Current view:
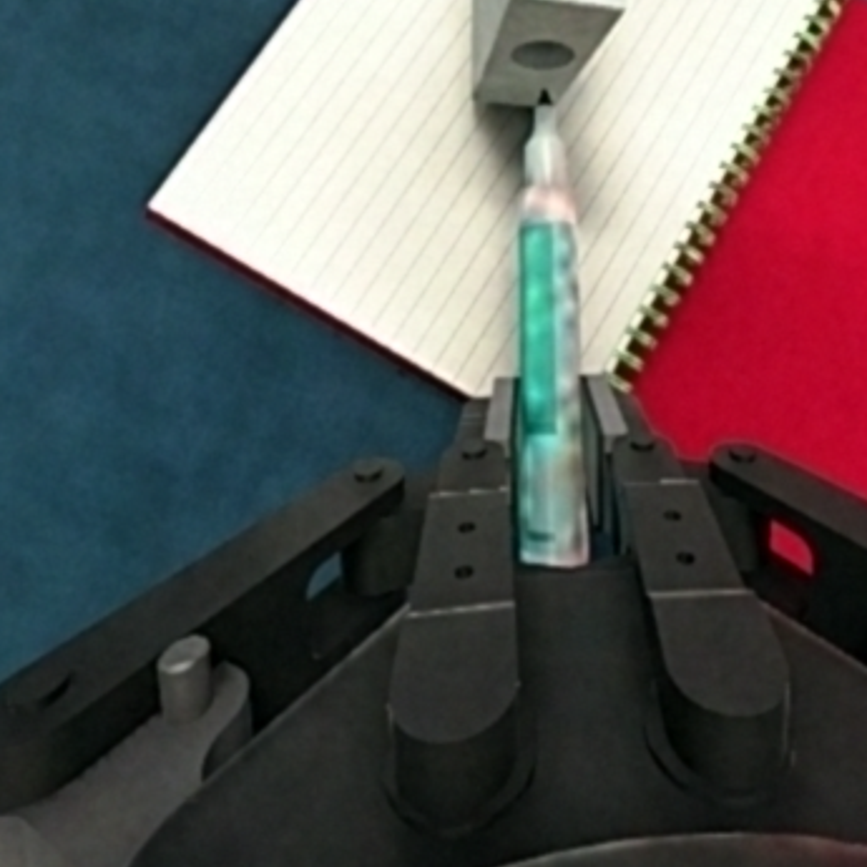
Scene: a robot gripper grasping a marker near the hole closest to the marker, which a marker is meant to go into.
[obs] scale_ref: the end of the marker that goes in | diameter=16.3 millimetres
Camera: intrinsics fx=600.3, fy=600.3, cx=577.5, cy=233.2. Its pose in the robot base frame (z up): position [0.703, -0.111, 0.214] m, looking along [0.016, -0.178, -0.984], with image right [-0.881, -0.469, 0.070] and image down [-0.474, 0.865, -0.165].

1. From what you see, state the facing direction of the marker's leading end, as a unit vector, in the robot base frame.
[0.49, -0.87, -0.05]
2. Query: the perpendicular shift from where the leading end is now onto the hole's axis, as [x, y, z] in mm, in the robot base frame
[0.4, 0.3, 8.1]
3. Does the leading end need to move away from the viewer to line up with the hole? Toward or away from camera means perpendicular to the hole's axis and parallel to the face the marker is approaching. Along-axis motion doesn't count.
no
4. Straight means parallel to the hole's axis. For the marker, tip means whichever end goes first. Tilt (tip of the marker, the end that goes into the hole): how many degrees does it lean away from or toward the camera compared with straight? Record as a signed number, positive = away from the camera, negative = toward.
3°
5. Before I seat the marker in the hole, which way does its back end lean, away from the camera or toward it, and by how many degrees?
Toward the camera, by 3 degrees.
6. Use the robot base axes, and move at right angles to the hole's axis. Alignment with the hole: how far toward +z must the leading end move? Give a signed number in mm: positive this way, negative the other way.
+8.1
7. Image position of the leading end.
[544, 90]
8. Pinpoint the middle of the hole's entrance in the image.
[542, 56]
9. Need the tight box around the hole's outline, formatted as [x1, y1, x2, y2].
[510, 40, 574, 69]
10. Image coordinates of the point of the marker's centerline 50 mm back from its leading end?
[548, 254]
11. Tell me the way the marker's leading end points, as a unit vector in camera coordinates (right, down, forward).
[-0.03, -0.98, 0.21]
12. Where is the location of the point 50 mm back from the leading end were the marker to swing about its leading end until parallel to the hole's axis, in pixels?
[547, 256]
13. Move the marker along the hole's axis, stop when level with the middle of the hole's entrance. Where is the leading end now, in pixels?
[544, 68]
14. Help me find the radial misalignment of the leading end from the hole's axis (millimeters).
8.1 mm
